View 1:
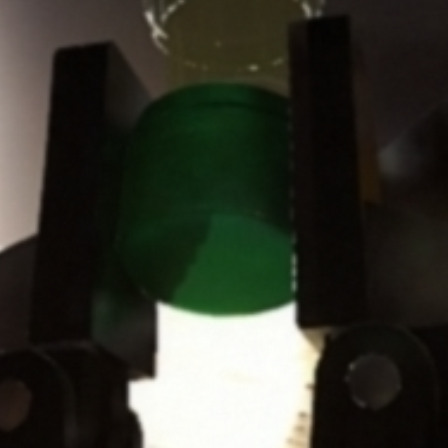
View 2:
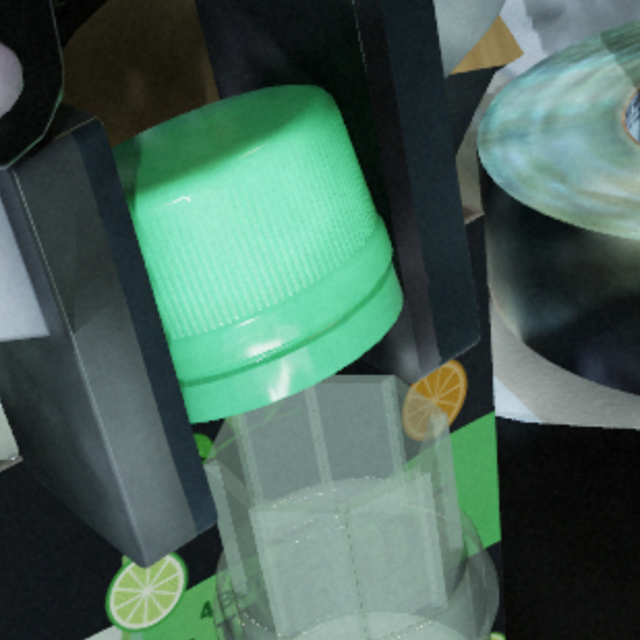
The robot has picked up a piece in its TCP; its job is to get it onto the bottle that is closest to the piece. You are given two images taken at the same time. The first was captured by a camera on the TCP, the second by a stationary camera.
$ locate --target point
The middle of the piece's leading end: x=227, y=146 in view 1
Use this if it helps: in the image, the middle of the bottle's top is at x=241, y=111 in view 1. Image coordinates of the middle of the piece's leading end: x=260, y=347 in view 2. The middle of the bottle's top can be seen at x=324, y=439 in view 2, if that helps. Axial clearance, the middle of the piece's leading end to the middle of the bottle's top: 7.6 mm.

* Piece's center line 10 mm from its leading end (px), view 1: x=223, y=209
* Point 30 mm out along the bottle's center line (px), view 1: x=256, y=326
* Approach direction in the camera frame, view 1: [-0.05, -0.88, 0.47]
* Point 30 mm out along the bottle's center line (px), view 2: x=263, y=109
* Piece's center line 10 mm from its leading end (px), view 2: x=217, y=241
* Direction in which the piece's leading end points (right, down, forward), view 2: [0.39, 0.83, 0.39]
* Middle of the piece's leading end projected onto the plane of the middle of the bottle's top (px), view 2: x=275, y=420
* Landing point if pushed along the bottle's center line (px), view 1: x=224, y=94

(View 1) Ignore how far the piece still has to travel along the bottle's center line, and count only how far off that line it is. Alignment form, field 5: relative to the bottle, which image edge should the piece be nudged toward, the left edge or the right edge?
Right edge

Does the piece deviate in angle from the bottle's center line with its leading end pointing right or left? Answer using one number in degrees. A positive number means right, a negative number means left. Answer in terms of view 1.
6

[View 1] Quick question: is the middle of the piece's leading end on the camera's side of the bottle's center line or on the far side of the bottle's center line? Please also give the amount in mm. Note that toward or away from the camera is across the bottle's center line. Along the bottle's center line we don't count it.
5 mm to the camera's side

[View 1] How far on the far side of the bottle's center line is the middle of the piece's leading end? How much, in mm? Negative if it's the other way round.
-5

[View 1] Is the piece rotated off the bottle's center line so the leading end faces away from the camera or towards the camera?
Away

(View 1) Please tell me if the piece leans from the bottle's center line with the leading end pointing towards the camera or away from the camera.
Away

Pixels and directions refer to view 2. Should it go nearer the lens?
Yes

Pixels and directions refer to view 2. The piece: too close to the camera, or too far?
Too far
